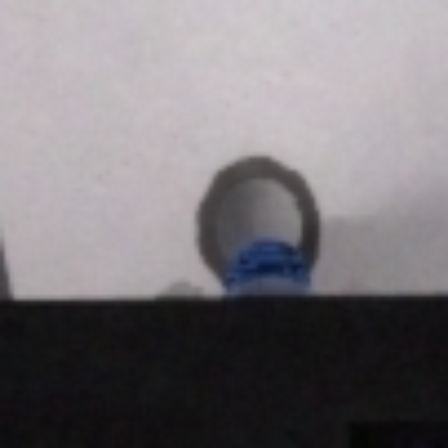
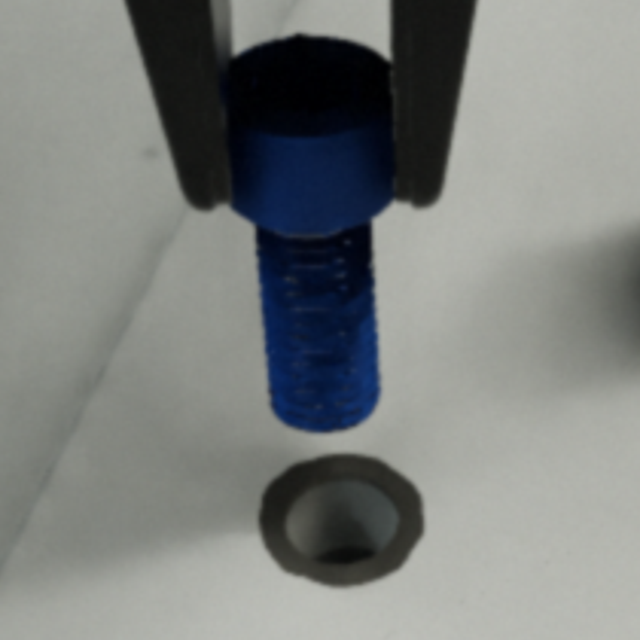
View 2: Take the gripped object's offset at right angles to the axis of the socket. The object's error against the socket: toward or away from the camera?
Away
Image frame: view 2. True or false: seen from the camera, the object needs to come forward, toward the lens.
True
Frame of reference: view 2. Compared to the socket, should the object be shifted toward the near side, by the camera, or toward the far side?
Toward the near side, 4.4 mm.
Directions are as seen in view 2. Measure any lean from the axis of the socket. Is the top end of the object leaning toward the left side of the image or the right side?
Right side
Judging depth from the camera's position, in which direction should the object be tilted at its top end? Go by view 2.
Toward the camera's position
